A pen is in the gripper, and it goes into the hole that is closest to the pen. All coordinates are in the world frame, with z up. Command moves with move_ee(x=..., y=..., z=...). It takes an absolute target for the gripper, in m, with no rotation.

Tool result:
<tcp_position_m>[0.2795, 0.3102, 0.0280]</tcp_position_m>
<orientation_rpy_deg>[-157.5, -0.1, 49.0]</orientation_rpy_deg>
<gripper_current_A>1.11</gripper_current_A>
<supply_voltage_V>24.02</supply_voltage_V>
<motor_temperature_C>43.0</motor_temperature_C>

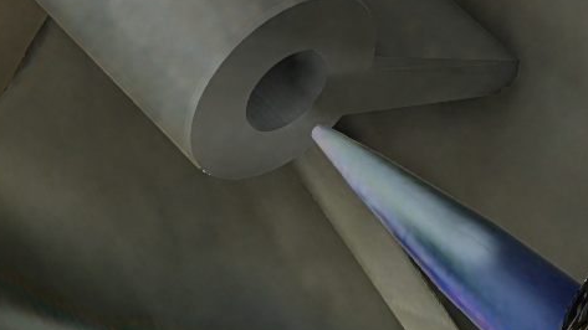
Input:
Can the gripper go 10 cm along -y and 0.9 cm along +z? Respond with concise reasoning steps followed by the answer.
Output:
Now at [0.2795, 0.3102, 0.0280]
Move by [0.0000, -0.1000, 0.0090]
x: 0.2795 + 0.0000 = 0.2795
y: 0.3102 - 0.1000 = 0.2102
z: 0.0280 + 0.0090 = 0.0370
Final answer: move_ee(x=0.2795, y=0.2102, z=0.0370)

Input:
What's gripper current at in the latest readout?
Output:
1.11 A
